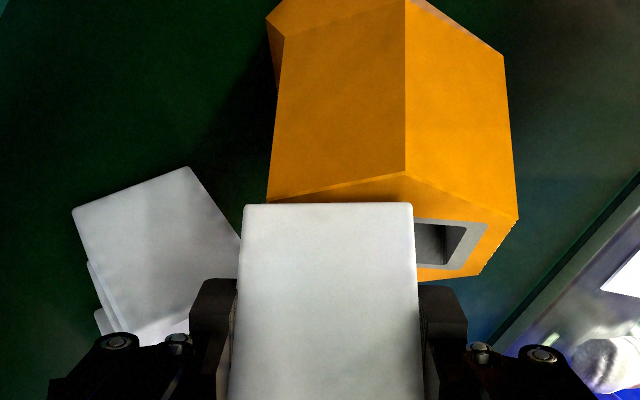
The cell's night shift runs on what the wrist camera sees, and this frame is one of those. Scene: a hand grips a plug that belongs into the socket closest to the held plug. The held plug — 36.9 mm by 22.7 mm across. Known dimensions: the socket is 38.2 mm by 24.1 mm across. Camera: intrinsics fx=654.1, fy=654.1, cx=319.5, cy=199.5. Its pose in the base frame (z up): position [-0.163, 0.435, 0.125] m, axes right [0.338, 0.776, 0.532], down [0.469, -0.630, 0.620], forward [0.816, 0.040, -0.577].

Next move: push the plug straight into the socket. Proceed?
No. Tilt the plug's tail end 2° left and 2° away from the camera, pivoting on its leading end. Roll it 7° clockwise, as seen from its tail end. Move the plug 1.30 cm right and 1.70 cm away from the camera. Then slide it straight in.

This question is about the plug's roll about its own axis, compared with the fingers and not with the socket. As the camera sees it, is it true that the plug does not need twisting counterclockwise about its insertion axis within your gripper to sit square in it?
Yes

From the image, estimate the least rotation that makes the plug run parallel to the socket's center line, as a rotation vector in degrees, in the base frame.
[3, 1, 1]

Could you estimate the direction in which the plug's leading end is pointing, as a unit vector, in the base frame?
[0.03, 0.57, -0.82]

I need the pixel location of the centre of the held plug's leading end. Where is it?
(329, 226)

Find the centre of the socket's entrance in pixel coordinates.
(382, 241)

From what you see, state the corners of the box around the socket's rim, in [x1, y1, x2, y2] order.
[306, 214, 468, 265]

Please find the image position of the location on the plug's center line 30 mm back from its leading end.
(327, 352)

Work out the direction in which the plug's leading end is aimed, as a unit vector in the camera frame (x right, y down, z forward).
[0.02, -0.86, 0.52]

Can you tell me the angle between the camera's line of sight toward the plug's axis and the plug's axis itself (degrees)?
61°

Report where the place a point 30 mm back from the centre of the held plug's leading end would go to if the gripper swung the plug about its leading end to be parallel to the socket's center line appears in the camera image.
(321, 354)

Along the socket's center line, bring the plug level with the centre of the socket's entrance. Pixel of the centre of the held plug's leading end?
(330, 208)

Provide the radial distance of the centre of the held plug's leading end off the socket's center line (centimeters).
2.14 cm
